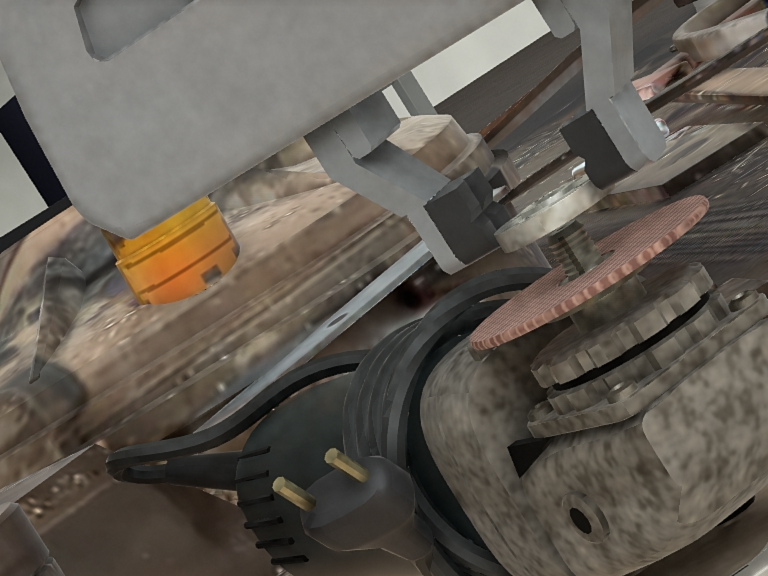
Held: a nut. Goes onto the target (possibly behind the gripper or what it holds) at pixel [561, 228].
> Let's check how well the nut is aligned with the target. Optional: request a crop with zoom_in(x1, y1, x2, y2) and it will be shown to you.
zoom_in(490, 150, 660, 320)
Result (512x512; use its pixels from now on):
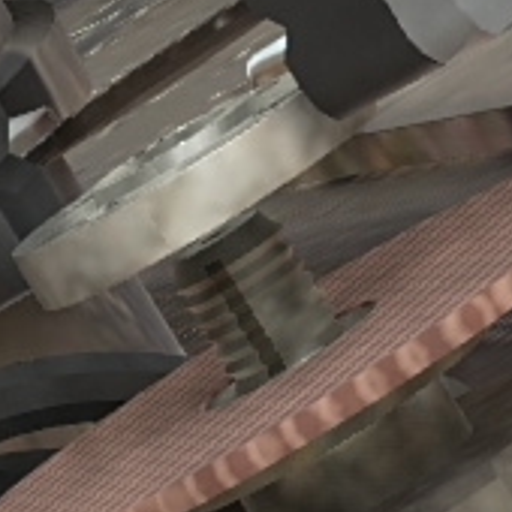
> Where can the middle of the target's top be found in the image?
(214, 235)
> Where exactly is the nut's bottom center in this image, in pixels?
(211, 208)
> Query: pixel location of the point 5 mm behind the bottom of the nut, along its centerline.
(177, 153)
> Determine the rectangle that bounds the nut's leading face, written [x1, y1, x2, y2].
[46, 105, 378, 311]
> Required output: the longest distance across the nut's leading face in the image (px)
389
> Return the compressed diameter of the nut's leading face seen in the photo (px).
37
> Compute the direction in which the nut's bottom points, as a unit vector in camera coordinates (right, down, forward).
[0.53, 0.85, 0.08]
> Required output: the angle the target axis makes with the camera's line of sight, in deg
84
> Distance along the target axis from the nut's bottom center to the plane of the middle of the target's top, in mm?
2 mm
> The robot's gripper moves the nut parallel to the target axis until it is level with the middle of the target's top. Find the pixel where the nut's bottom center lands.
(222, 225)
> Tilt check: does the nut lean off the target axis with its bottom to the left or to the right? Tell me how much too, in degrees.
0°
